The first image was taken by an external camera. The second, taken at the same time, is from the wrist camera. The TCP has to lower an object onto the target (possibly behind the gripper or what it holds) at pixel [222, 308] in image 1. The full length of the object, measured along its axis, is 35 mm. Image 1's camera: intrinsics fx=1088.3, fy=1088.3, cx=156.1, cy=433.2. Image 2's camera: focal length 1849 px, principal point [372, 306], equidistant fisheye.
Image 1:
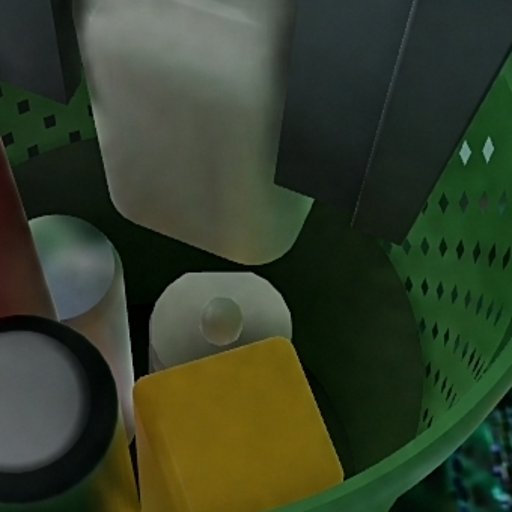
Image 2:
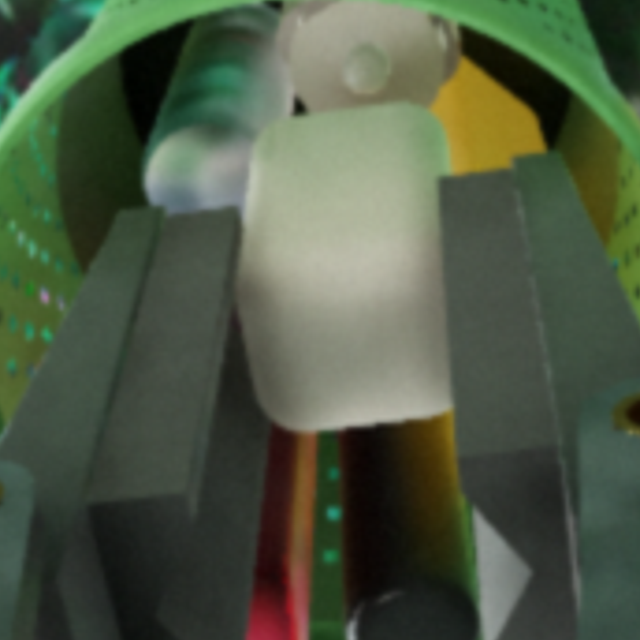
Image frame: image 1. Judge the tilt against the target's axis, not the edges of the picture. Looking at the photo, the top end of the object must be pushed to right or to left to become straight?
right
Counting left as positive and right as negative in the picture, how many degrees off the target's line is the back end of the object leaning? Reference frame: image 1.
2°
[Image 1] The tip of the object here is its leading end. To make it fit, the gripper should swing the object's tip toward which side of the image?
Left
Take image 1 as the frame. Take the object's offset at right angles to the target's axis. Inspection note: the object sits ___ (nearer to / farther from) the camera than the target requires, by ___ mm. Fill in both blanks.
Nearer to, 1.3 mm
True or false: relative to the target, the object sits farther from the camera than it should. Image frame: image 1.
False
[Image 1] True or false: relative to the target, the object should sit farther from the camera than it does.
True
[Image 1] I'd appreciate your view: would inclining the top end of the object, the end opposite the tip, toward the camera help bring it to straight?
No
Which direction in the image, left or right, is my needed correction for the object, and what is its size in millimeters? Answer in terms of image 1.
Right, 1.2 mm
